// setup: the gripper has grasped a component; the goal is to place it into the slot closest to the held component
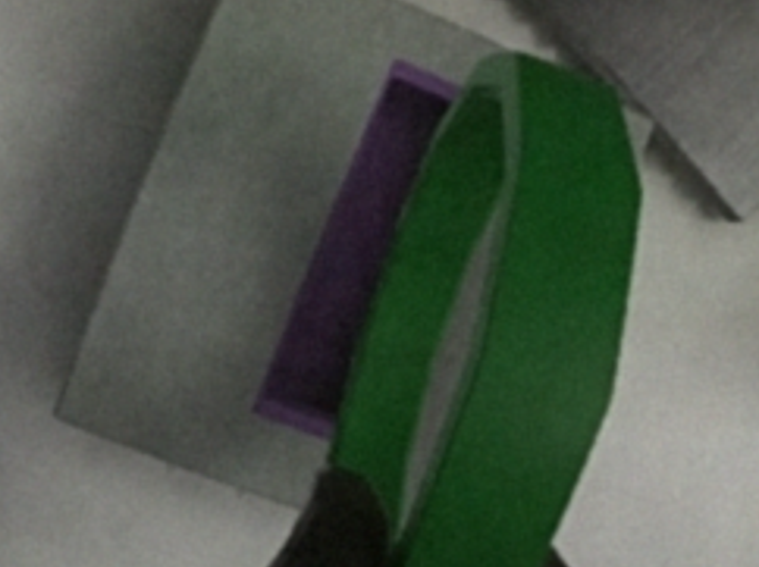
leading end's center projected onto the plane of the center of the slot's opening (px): (394, 289)
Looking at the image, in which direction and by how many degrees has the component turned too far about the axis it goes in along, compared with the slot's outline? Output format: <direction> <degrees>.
counterclockwise 5.1
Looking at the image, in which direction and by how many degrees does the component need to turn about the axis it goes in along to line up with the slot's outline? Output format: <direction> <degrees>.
clockwise 5.1
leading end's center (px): (411, 296)
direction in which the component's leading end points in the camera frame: [-0.04, -0.24, 0.97]
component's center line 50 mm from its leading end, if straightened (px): (505, 336)
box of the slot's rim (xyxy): [261, 75, 483, 432]
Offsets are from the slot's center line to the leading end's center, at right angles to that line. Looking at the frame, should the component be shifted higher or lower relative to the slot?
Higher
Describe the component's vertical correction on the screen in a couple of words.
Move it up
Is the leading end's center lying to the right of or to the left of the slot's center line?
right
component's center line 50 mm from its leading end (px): (462, 399)
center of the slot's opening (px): (374, 254)
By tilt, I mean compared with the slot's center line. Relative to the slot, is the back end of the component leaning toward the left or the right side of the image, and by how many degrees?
Toward the left side, 5.1 degrees
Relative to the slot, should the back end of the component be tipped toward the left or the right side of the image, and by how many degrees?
Toward the right side, 5.1 degrees
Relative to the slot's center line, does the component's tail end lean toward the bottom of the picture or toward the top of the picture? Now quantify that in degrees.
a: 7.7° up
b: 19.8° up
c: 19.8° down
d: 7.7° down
d
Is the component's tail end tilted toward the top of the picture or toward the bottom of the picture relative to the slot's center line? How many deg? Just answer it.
down, 7.7°
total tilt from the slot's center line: 9.3°
